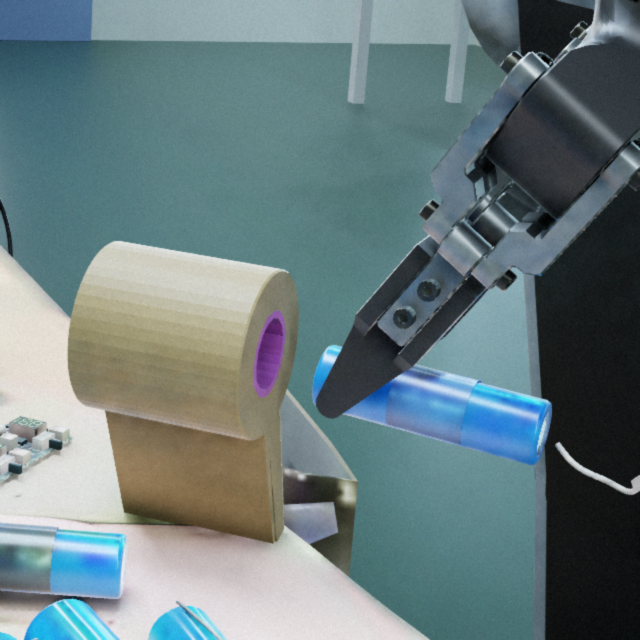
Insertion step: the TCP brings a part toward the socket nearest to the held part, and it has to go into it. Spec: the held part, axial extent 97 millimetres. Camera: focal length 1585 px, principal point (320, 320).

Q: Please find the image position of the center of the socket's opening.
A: (269, 355)

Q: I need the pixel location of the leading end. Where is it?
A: (323, 375)

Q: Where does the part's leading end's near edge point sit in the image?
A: (313, 373)

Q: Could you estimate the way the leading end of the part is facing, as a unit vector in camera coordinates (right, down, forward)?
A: [-0.92, -0.24, 0.30]

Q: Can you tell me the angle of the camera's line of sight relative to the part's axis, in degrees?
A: 73°

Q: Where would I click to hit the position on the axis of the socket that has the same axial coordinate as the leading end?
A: (324, 365)

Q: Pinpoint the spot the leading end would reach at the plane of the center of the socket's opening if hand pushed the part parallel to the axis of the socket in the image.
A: (268, 364)

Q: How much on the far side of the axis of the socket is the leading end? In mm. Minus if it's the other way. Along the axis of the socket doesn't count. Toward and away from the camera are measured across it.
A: 0.6

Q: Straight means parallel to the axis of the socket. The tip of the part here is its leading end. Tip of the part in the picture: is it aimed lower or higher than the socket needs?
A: higher

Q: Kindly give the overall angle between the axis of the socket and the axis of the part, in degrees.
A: 4°
